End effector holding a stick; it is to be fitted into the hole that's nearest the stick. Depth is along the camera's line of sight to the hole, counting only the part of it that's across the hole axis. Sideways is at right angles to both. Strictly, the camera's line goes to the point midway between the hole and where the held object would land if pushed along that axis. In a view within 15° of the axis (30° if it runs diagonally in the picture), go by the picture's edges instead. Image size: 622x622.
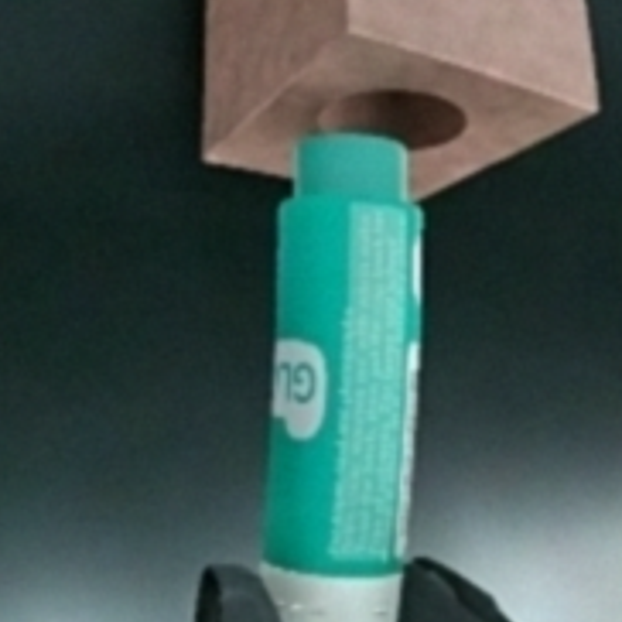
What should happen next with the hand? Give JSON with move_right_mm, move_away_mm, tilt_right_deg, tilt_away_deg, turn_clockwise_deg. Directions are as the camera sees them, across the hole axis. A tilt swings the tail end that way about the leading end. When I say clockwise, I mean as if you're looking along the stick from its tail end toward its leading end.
{"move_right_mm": 6.1, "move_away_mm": 5.4, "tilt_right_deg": 0, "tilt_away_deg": -8, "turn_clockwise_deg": 0}
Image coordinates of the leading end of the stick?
(350, 149)
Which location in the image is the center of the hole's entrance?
(393, 122)
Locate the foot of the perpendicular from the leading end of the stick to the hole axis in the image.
(394, 164)
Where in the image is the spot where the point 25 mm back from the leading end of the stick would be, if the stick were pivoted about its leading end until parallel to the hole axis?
(348, 330)
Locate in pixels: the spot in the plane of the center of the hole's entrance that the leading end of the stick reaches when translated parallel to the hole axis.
(349, 106)
